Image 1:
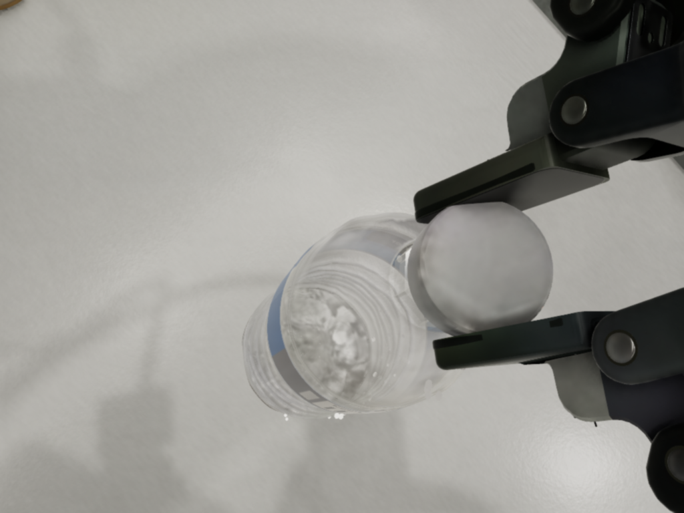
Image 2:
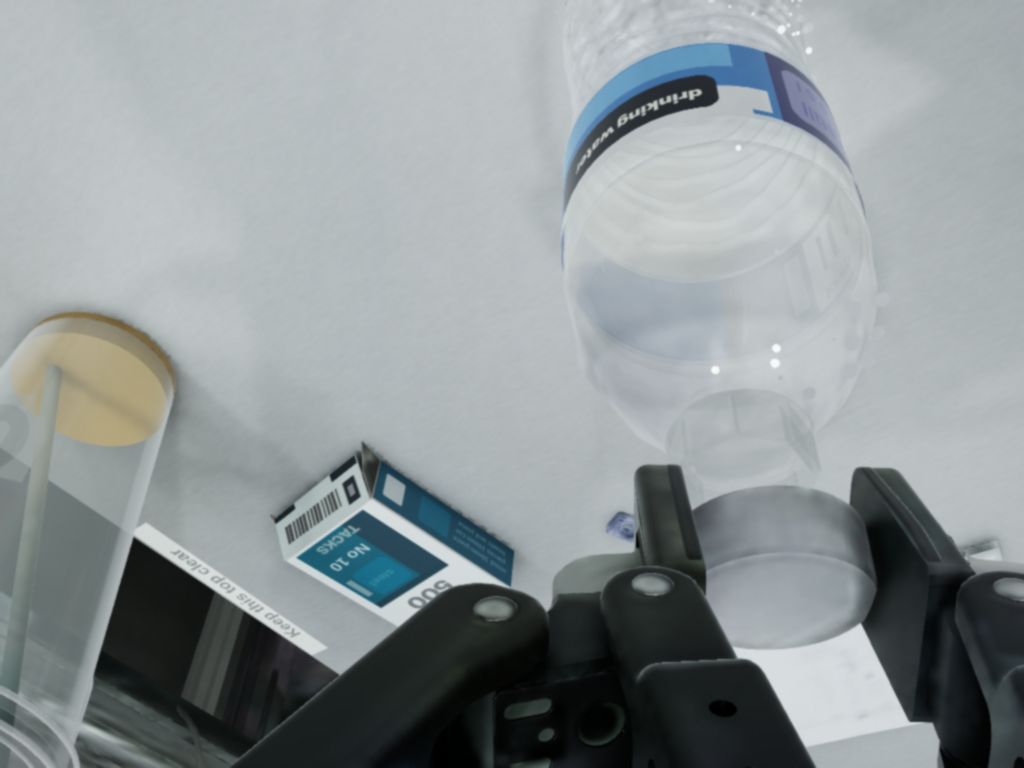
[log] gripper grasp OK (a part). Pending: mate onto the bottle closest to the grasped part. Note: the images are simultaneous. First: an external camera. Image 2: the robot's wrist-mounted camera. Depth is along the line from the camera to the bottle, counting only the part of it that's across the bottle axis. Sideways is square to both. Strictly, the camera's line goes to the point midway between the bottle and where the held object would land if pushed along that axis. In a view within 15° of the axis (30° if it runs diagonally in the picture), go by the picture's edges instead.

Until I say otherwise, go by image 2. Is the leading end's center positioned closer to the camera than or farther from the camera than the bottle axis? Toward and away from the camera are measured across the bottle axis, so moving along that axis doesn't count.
Farther
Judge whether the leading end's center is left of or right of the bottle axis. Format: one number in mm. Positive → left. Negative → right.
-2
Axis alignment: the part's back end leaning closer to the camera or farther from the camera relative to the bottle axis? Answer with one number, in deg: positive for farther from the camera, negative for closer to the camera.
+7
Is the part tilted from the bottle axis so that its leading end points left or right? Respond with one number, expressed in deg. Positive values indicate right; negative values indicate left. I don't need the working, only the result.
+1
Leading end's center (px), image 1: (470, 275)
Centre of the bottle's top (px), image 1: (449, 276)
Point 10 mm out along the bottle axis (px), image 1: (466, 267)
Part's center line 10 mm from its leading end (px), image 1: (484, 266)
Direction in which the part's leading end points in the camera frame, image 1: [-0.13, 0.22, 0.97]
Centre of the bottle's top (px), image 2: (744, 481)
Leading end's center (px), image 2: (766, 537)
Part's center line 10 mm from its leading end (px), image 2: (774, 594)
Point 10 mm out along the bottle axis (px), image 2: (751, 528)
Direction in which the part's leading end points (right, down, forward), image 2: [0.04, -0.75, 0.65]
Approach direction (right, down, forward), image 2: [0.06, -0.67, 0.74]
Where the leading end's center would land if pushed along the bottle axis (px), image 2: (757, 482)
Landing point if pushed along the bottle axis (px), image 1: (449, 285)
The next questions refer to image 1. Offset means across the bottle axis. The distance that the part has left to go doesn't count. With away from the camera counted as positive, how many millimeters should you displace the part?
1 mm
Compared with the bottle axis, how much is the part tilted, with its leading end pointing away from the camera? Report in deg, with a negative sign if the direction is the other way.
+7
